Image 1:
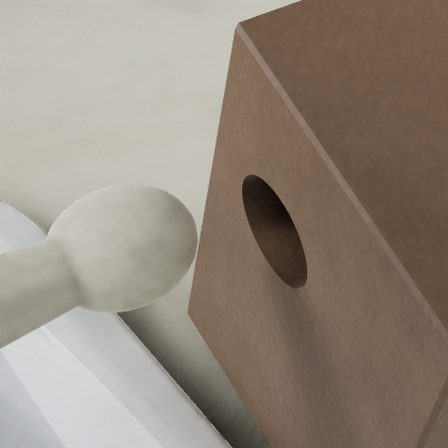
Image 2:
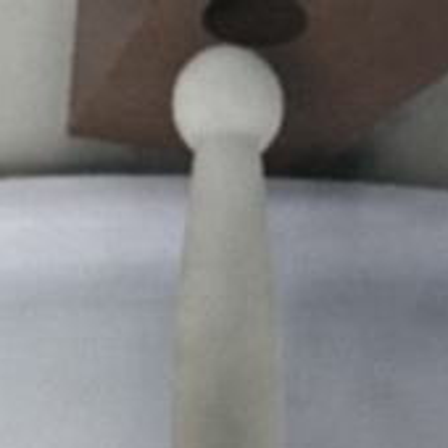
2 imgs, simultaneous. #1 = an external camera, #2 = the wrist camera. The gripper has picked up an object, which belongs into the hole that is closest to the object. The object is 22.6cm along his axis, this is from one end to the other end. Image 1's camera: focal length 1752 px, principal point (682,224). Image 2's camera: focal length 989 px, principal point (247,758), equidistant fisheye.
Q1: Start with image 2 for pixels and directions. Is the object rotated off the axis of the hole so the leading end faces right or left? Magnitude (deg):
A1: left, 1 deg
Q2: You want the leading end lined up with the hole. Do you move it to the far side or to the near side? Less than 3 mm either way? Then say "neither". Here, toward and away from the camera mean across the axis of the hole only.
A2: far side
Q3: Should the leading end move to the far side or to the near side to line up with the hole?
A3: far side
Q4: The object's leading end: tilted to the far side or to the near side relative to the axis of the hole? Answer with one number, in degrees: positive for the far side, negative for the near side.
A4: 0
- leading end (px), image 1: (191,218)
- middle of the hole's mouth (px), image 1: (274,232)
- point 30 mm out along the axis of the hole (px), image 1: (50,328)
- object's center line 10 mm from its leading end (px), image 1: (116,250)
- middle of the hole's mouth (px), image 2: (254,20)
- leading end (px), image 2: (228,51)
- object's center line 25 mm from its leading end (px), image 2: (227,198)
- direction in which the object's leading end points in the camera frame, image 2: [0.00, -0.99, -0.12]
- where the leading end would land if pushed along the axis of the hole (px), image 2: (229,5)
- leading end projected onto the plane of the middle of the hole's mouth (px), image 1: (255,191)
